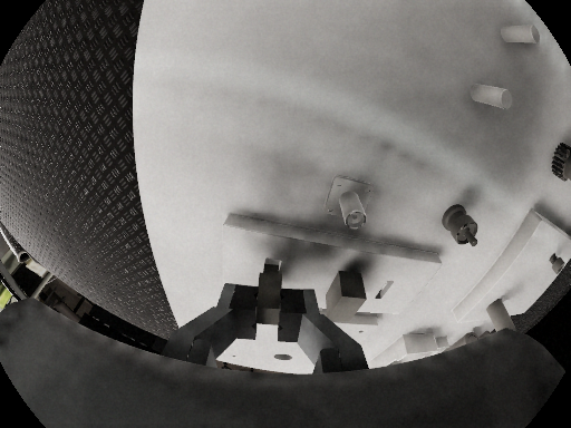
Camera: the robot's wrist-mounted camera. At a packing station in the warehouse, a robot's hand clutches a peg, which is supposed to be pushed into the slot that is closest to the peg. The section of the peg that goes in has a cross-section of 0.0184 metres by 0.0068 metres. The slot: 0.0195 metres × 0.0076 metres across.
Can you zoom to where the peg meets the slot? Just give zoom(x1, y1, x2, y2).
zoom(200, 240, 330, 370)
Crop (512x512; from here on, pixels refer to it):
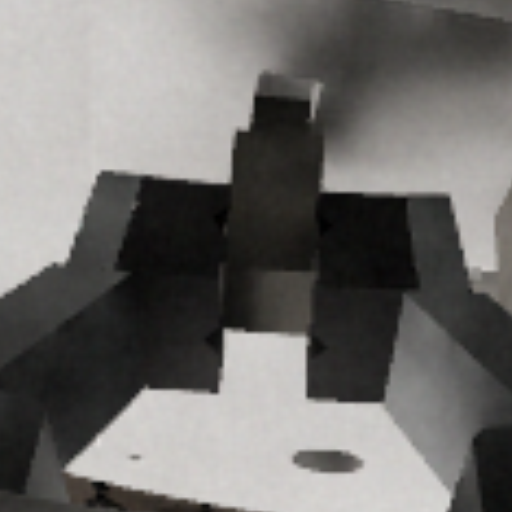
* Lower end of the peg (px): [278, 158]
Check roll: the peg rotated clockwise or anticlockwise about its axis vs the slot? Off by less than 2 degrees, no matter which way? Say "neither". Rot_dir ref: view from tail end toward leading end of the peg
Anticlockwise
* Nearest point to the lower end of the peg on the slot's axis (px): [275, 149]
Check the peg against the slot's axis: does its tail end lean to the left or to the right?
Right
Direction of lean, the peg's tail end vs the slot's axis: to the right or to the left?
Right
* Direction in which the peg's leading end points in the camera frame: [-0.01, -0.33, 0.94]
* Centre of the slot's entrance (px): [279, 129]
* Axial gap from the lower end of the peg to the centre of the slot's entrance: 3.4 mm
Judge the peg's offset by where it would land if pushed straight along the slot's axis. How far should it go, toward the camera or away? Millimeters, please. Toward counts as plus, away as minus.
+1.7 mm
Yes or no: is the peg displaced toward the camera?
No
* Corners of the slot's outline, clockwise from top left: [259, 71], [322, 83], [296, 180], [241, 169]
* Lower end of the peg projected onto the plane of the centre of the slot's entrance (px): [281, 138]
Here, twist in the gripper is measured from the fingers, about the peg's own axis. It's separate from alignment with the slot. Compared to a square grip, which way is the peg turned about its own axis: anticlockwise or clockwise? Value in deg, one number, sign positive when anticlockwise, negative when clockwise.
-0.4
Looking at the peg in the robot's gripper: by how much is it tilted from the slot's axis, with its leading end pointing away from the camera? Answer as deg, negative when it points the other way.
14.4
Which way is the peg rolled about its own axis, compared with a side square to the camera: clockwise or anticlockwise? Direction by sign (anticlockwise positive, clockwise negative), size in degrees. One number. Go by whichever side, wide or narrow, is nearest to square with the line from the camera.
0.6
